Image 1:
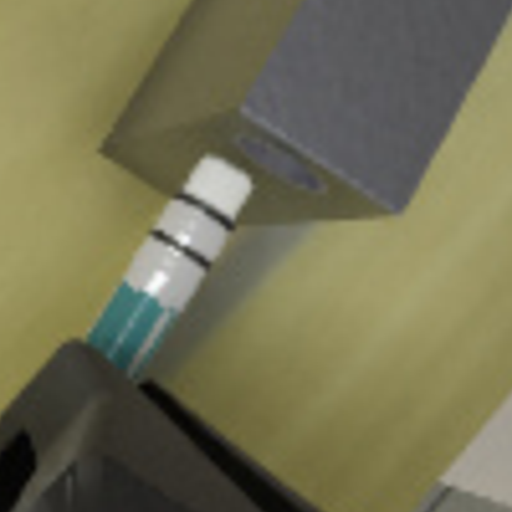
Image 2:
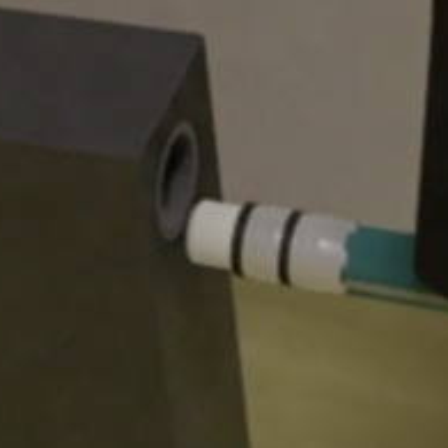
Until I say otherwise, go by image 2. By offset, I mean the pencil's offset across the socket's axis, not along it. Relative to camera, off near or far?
Near

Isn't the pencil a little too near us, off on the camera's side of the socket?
Yes

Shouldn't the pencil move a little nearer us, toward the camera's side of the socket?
No

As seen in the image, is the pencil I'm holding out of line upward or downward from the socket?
downward

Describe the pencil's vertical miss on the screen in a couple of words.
Too far down

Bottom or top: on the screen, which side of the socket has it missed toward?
bottom

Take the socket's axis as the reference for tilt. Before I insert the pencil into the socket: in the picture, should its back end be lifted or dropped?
Lifted

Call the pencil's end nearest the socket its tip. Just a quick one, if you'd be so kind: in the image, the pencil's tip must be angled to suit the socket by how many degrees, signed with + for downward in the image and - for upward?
+1.9°

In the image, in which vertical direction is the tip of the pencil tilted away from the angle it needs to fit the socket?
Up
